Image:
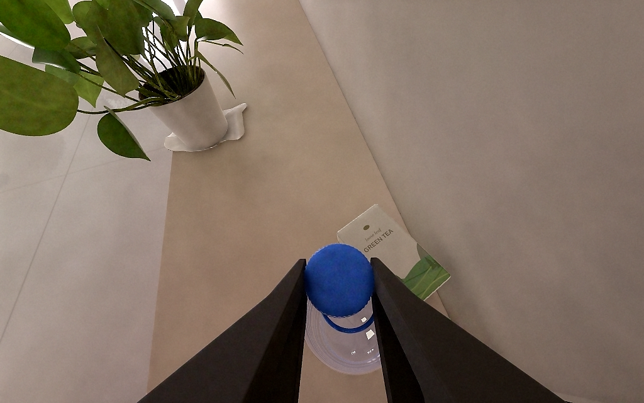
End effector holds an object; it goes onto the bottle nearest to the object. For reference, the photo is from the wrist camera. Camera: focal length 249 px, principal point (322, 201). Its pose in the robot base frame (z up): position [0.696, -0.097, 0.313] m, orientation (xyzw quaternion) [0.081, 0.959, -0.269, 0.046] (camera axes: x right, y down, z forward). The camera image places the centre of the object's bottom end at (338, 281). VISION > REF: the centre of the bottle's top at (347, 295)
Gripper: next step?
Swing the object's back end 5 degrees left and 7 degrees up in the image, pivoting on its leading end. Shift the object 4 mm right and 5 mm down in the image. Then slide it straight on.
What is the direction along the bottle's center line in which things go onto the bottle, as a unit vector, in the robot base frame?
[0.00, 0.00, -1.00]
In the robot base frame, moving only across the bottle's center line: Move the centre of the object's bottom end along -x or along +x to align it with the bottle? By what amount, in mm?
-x, 3 mm
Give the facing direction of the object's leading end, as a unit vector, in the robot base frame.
[0.06, -0.14, -0.99]
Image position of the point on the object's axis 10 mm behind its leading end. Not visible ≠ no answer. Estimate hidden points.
(338, 278)
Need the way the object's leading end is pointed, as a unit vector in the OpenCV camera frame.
[0.05, 0.40, 0.92]
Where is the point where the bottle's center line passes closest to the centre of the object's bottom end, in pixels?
(346, 291)
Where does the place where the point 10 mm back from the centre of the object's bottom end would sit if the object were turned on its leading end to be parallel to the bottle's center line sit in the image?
(336, 275)
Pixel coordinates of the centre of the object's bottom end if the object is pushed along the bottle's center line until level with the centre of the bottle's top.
(339, 284)
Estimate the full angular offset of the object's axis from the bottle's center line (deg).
9 degrees
